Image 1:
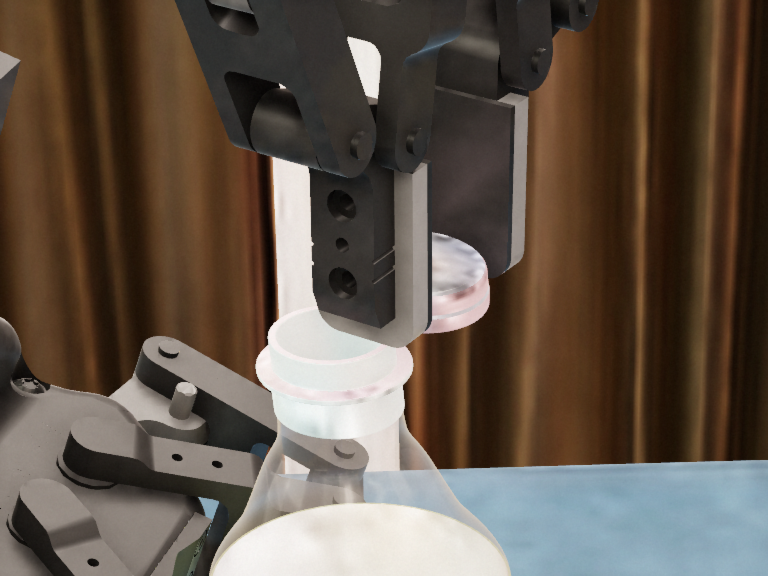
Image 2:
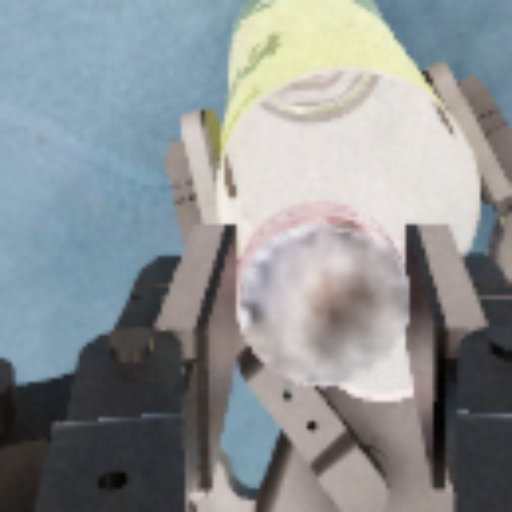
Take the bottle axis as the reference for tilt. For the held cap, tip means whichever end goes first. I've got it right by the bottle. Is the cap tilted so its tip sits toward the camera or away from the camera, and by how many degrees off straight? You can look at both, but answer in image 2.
Tip away from the camera, 5°
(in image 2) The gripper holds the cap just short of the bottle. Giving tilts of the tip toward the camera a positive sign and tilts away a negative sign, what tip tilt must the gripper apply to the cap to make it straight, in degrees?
+5°
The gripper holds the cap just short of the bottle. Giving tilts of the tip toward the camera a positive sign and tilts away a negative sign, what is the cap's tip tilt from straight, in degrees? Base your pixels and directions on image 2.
-5°
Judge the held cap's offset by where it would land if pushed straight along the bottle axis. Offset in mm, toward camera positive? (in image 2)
14.0 mm
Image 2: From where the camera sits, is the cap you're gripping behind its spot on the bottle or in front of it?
In front
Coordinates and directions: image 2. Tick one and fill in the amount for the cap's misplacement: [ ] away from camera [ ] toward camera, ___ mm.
Toward camera, 14.0 mm
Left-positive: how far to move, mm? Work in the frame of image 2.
-9.9 mm
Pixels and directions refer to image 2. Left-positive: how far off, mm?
9.9 mm
